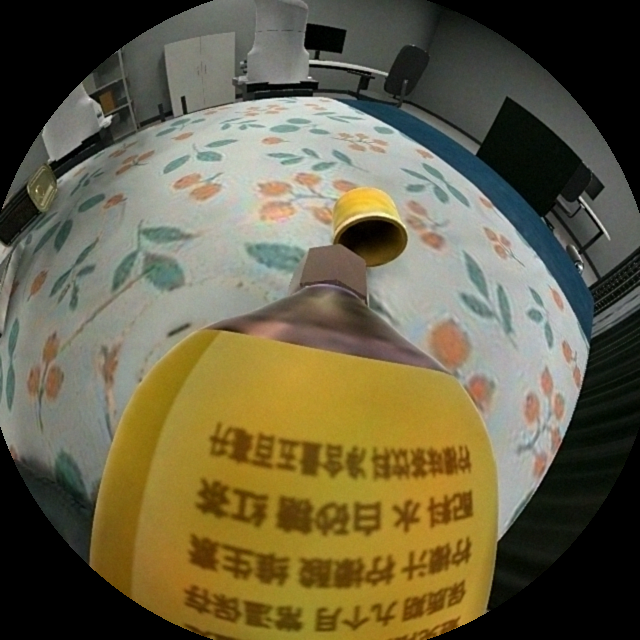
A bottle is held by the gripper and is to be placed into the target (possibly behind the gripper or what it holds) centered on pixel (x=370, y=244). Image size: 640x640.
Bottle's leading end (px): [332, 275]
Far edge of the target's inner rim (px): [371, 265]
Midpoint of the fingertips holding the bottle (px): [275, 631]
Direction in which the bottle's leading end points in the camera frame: [0.12, -0.75, 0.65]
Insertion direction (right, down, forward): [-0.02, -0.91, 0.42]
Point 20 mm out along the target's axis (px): [378, 284]
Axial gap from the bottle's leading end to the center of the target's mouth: 18 mm
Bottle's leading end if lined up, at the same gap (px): [377, 278]
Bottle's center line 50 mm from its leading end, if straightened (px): [339, 423]
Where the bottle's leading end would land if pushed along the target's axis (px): [329, 240]

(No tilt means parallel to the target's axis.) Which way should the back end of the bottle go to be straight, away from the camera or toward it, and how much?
Away from the camera, 18 degrees.

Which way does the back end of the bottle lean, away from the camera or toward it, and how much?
Toward the camera, 18 degrees.

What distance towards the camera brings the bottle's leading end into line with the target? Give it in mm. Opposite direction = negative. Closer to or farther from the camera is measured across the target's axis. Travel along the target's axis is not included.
-6

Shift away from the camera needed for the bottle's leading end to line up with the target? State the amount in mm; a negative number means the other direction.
6

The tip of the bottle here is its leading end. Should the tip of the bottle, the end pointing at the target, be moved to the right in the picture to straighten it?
No

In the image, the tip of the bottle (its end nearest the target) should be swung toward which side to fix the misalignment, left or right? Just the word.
left
